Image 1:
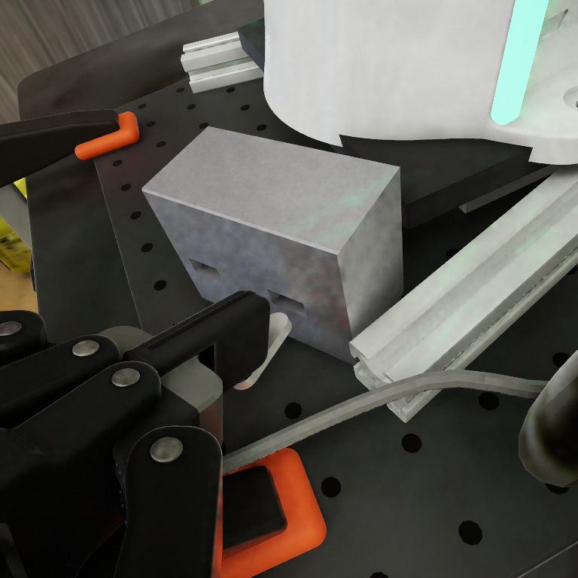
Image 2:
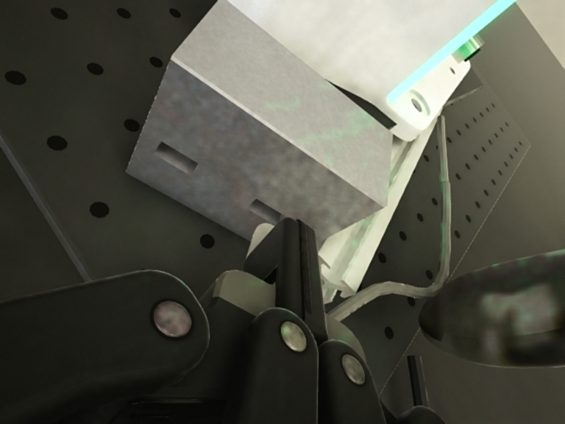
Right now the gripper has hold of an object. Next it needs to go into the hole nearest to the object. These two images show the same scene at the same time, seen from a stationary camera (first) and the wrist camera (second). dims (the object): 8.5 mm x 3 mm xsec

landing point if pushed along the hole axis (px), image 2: (273, 215)
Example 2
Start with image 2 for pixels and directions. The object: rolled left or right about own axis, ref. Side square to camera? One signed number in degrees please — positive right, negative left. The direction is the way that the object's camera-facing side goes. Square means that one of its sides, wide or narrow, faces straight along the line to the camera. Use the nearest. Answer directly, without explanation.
9
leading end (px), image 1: (283, 316)
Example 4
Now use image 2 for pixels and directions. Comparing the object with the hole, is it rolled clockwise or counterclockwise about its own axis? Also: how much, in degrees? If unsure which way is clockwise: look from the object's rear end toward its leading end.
counterclockwise, 15°
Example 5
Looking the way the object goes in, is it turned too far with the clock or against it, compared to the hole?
Against it
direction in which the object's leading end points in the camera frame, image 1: [0.52, -0.71, 0.49]
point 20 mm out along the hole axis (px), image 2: (249, 265)
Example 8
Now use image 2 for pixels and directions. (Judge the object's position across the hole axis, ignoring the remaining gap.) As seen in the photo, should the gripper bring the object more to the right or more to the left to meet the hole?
It should bring it more to the left.
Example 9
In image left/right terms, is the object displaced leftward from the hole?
No
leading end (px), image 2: (269, 226)
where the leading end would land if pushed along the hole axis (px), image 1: (292, 304)
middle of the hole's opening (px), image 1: (287, 303)
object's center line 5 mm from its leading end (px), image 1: (274, 328)
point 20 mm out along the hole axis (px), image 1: (249, 355)
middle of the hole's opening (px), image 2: (267, 213)
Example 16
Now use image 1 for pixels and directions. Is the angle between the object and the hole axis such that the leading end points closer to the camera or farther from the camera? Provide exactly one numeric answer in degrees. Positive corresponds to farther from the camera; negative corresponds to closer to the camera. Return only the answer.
3
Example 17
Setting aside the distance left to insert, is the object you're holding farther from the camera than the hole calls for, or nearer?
Nearer
